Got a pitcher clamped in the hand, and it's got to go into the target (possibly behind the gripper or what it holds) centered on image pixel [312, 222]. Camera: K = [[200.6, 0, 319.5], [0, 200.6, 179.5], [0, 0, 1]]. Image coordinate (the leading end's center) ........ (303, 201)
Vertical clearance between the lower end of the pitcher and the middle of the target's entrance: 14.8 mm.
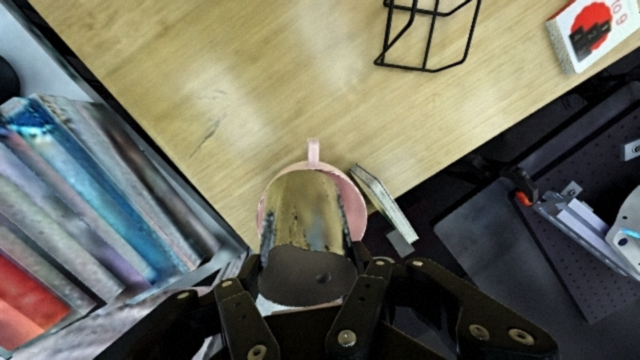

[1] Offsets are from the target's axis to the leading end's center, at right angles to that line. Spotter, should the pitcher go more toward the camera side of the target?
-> No
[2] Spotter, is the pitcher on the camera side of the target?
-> Yes
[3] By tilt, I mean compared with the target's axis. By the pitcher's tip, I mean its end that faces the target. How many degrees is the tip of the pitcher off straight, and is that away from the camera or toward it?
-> 19°, toward the camera
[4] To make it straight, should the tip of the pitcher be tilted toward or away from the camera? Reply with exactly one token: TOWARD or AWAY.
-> AWAY
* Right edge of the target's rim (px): (365, 217)
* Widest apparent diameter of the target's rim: 108 px
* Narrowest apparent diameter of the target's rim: 97 px
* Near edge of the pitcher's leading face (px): (301, 169)
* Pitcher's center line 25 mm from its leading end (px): (305, 219)
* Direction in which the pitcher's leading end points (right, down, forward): [-0.11, -0.56, 0.82]
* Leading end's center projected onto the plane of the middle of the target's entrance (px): (303, 196)
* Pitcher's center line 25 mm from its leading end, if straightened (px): (304, 212)
